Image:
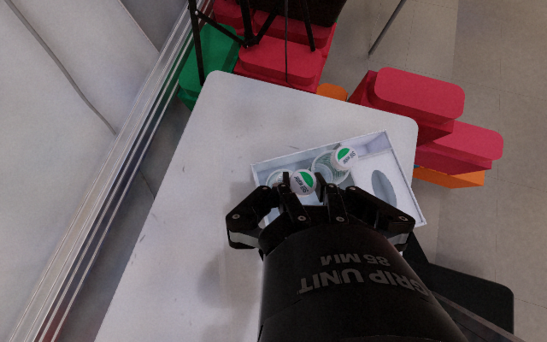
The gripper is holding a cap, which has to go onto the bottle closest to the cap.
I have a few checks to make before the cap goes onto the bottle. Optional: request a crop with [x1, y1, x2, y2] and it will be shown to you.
[230, 130, 330, 230]
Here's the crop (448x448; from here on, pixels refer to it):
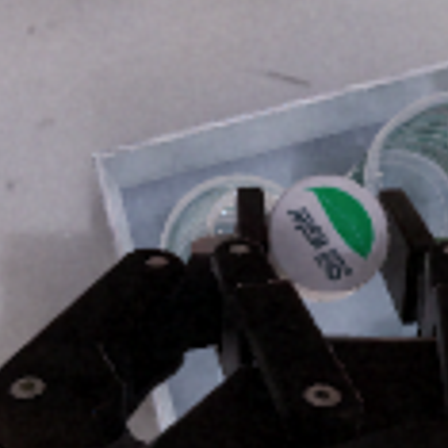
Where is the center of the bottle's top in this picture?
(248, 227)
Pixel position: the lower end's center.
(320, 242)
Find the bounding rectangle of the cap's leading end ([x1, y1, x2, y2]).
[261, 185, 379, 301]
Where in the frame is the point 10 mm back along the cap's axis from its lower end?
(325, 236)
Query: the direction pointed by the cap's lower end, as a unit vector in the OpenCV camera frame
[0.02, 0.24, 0.97]
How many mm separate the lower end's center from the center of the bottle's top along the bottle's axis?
Hard to tell from nearly end-on: roughly 0 to 18 mm. A side view would settle it.
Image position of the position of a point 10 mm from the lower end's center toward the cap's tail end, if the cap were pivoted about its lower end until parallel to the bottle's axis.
(326, 238)
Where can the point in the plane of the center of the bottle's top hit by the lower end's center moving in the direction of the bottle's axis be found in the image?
(313, 248)
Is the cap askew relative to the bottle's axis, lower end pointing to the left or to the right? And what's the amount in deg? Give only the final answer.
0°
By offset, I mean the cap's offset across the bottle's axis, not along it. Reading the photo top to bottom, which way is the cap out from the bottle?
Toward the bottom
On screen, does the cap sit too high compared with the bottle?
No
